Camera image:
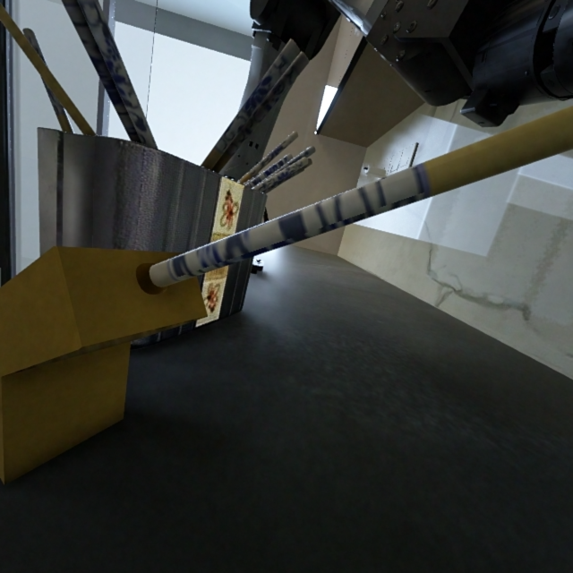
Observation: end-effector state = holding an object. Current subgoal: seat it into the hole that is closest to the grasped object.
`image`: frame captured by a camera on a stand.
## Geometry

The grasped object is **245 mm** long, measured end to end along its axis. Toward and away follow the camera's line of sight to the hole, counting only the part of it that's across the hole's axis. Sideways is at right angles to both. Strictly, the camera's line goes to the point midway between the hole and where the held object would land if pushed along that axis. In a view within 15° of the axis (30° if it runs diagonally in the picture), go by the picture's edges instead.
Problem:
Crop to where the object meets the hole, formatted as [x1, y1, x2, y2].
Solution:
[100, 210, 240, 350]
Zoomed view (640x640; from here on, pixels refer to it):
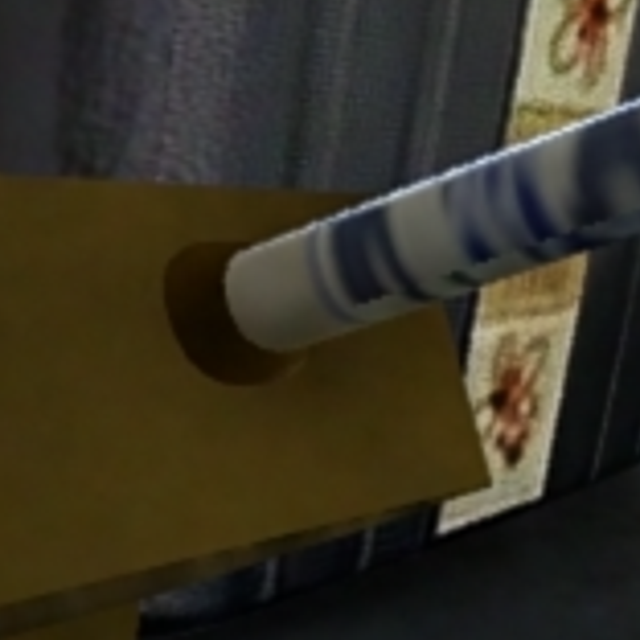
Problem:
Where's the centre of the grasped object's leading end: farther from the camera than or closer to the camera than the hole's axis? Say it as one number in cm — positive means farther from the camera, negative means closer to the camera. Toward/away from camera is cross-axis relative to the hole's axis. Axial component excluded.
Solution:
-0.03
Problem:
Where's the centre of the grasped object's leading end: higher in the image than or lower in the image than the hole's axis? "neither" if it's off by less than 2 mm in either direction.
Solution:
neither
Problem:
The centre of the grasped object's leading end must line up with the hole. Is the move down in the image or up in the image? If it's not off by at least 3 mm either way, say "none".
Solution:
none
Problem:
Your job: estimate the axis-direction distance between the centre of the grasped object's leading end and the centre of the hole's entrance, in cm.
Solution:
0.26
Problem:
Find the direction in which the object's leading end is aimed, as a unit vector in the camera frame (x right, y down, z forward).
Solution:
[-0.91, 0.25, 0.34]
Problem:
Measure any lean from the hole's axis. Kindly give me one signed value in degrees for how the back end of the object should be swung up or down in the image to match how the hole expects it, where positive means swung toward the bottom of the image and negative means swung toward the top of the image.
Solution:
-4.4°
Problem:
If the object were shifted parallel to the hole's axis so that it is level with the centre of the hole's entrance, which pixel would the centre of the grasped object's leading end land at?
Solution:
(238, 315)
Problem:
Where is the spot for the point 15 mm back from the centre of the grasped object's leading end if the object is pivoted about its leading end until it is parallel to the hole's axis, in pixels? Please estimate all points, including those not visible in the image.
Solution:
(430, 224)
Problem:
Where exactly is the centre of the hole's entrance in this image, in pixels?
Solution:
(240, 312)
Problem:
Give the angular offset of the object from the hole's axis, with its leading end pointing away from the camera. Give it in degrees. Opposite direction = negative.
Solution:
-5.2
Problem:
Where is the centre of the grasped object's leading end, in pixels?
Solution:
(264, 303)
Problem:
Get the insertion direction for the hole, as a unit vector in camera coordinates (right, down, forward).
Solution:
[-0.85, 0.28, 0.44]
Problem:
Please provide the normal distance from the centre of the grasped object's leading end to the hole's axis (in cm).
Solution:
0.03
